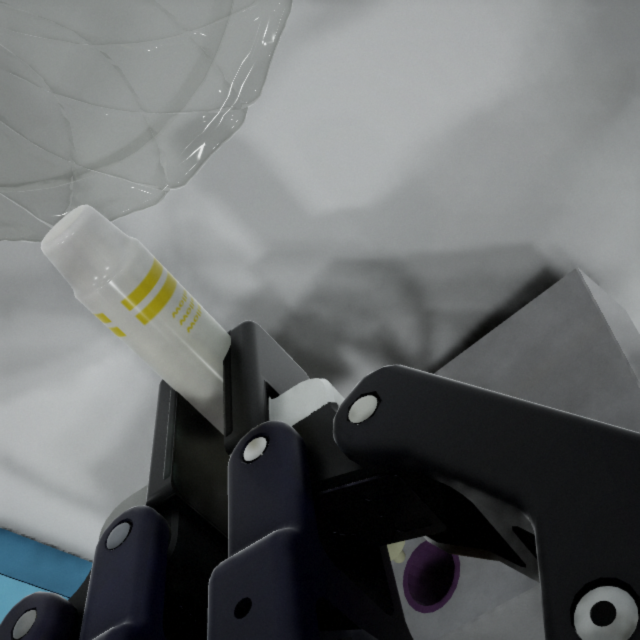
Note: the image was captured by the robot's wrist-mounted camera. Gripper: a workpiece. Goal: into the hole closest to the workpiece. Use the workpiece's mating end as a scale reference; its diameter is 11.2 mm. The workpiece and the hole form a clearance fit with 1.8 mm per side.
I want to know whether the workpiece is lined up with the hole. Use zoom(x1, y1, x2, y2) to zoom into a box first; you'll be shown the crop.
zoom(370, 490, 490, 610)
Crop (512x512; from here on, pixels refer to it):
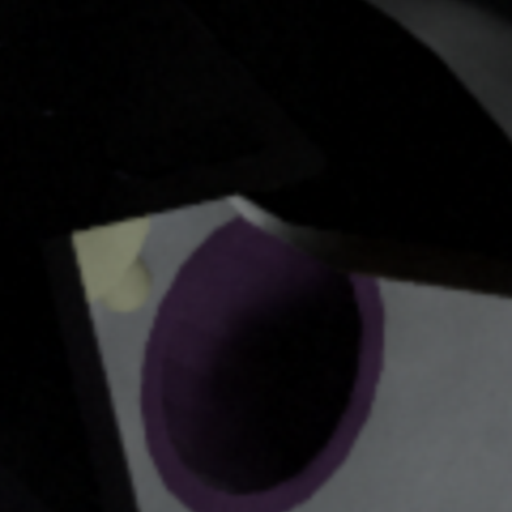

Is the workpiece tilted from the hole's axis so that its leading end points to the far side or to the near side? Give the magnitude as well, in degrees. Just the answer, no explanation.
4.6° to the far side

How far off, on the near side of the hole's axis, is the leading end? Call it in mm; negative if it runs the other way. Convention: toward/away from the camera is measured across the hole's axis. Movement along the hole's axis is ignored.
-3.1

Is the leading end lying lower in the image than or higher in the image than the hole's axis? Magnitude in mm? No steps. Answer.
0.3 mm higher

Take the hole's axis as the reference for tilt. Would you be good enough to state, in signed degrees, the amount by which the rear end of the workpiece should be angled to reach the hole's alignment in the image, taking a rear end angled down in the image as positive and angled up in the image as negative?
+13.8°
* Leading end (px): (137, 297)
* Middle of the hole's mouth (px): (258, 360)
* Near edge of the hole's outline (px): (349, 402)
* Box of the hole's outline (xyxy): [161, 231, 360, 494]
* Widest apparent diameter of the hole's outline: 270 px
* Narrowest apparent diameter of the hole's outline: 190 px
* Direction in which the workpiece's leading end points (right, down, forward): [0.57, 0.66, 0.48]
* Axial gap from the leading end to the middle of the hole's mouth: 7.4 mm
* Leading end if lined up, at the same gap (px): (170, 319)
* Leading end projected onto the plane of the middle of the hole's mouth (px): (225, 337)
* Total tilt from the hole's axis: 14.5°
